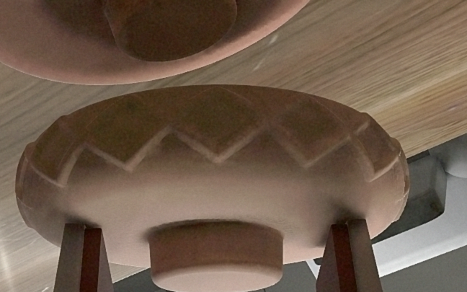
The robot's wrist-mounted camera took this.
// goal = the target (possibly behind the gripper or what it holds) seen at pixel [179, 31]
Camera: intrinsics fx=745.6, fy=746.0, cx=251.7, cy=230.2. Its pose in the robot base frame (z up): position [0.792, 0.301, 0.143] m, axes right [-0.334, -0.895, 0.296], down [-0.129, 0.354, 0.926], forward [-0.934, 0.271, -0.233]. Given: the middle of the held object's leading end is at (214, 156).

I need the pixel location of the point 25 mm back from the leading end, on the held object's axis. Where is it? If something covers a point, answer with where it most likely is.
(217, 276)

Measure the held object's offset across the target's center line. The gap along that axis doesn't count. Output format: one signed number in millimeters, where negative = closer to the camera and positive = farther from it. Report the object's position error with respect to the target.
6.9

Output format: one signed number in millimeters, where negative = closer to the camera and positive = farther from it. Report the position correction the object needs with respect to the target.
-6.9

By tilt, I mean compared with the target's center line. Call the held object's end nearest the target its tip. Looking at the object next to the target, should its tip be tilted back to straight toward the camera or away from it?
Its tip should be tilted back toward the camera.

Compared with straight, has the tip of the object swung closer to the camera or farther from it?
farther

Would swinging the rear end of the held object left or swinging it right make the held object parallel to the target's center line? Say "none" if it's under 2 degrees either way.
Right

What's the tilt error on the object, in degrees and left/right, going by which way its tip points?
15° right

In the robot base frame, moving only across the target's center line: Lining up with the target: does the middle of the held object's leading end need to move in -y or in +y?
-y

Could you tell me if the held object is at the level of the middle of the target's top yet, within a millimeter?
No

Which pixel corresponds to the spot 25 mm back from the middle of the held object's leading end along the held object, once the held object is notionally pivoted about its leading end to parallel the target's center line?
(250, 271)

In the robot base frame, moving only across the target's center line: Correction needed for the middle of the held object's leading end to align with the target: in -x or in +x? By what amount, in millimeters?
+x, 6.4 mm

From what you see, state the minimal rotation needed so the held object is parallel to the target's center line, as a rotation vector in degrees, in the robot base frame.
[14, -6, 0]

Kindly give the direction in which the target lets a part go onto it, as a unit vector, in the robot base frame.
[0.00, 0.00, -1.00]

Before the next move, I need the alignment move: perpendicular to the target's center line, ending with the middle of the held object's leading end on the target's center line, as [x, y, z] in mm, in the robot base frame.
[6.4, -2.8, 0.0]

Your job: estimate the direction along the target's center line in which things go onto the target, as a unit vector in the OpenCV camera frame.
[-0.30, -0.93, 0.23]

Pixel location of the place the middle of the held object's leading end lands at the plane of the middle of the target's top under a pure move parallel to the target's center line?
(180, 48)

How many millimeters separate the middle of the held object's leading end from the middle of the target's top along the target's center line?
25.4 mm
